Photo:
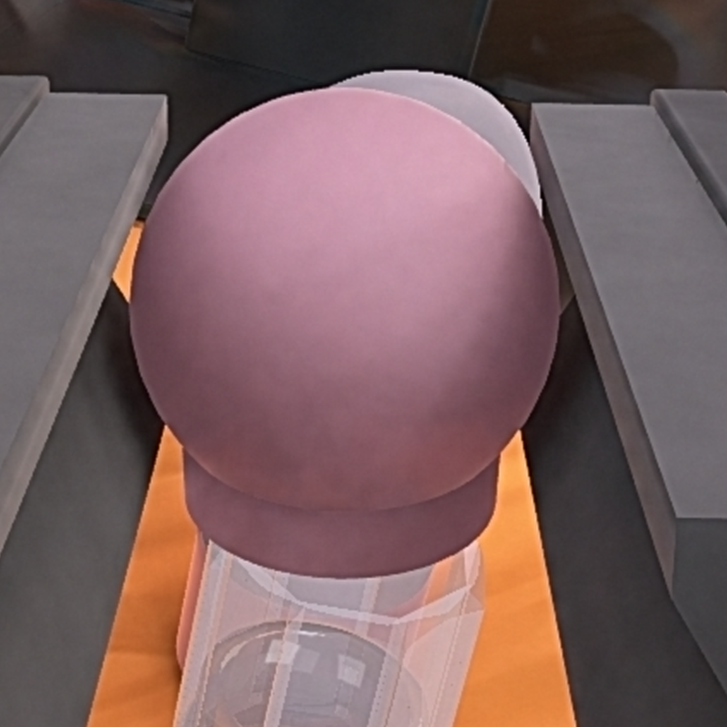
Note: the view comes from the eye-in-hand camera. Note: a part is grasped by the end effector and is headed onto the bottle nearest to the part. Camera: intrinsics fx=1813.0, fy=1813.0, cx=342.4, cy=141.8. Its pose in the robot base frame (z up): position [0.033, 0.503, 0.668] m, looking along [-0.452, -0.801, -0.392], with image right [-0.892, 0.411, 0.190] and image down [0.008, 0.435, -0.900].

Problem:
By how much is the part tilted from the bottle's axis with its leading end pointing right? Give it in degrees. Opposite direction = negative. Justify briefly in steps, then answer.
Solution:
Leading end at (340, 493)
20 mm back along its center line: (346, 192)
If it were straight, that would be at (406, 206)
The difference has a component of 61.7 px left
At about 17.34 px/mm, that's 61.7 / 17.34 = 3.6 mm
Its upper end leans asin(3.6 / 20) = 10° that way, so its leading end points right
So: +10

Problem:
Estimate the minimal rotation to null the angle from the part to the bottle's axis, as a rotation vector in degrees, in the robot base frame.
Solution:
[-7, -7, 0]

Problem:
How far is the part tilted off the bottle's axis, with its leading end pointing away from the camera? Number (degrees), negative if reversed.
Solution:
-2

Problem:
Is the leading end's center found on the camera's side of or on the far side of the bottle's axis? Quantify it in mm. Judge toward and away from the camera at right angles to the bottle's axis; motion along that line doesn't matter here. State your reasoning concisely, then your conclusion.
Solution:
Leading end at (340, 493), bottle at (351, 536)
Gap along the axis ≈ 4.8 mm
Pushed straight on, it lands at (325, 556)
Its miss has a component of 25.7 px towards the camera
Scale that way ≈ 9.33 px/mm
Offset = 25.7 / 9.33 = 2.8 mm
So: Camera's side, 2.8 mm

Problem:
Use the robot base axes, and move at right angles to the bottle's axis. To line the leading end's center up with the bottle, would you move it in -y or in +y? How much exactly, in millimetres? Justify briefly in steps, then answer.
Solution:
Move right ≈ 1.3 mm, along [-0.84, 0.54, 0.00]
Move away from the camera ≈ 2.8 mm, along [-0.54, -0.84, 0.00]
y: 1.3 × 0.54 + 2.8 × -0.84 = -1.6 mm
So: -y, 1.6 mm

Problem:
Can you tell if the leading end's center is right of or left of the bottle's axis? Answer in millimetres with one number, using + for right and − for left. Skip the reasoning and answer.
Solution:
-1.3

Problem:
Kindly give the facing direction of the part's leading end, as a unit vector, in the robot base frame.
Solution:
[-0.13, 0.13, -0.98]

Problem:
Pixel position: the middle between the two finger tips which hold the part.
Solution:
(346, 267)

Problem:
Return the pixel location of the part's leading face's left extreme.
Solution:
(187, 480)

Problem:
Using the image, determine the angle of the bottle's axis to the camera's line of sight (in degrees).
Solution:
55°

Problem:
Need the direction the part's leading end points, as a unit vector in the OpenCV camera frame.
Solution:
[-0.02, 0.94, 0.34]

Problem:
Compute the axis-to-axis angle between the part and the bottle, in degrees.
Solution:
10°
